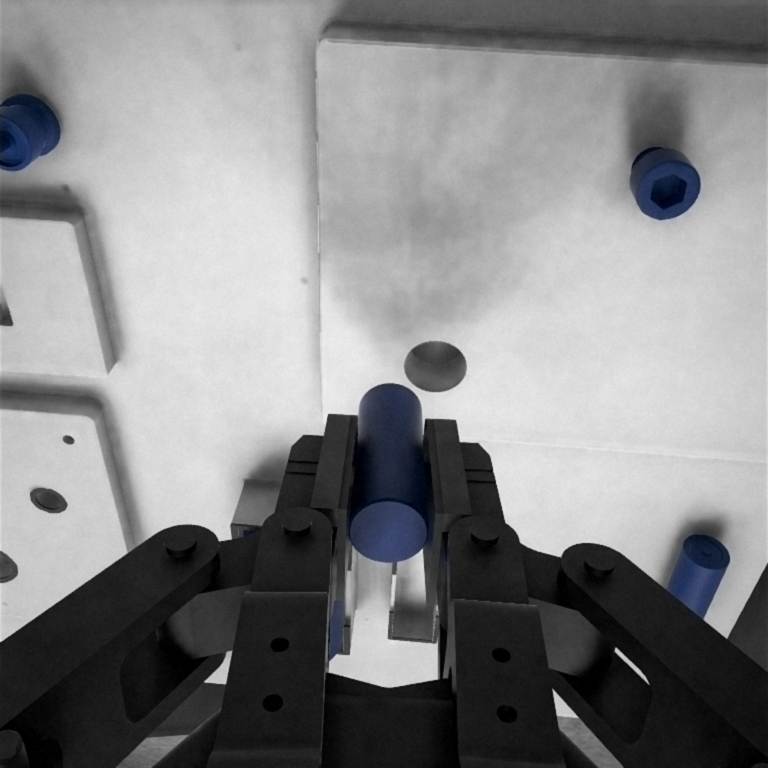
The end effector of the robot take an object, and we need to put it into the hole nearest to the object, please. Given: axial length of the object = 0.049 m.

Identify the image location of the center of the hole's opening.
[435, 367]

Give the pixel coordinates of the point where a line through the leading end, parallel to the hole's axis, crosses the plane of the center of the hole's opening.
[394, 372]

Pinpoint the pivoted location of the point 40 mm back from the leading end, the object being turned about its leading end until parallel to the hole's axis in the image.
[376, 527]

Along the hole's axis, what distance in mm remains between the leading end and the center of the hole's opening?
16 mm

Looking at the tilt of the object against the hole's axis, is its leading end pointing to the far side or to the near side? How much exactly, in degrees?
Far side, 9 degrees

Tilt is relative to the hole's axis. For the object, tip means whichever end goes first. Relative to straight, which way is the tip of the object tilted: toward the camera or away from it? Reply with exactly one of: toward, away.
away

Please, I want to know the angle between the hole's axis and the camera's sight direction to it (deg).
35 degrees

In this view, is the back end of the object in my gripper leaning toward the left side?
No

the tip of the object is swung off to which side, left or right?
left

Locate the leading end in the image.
[390, 410]

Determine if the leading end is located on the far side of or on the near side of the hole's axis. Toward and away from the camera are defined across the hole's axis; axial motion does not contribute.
Far side

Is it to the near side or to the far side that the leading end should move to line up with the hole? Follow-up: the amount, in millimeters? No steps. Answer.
Near side, 3 mm

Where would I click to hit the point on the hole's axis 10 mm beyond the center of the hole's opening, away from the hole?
[434, 389]

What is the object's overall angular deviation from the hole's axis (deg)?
10 degrees
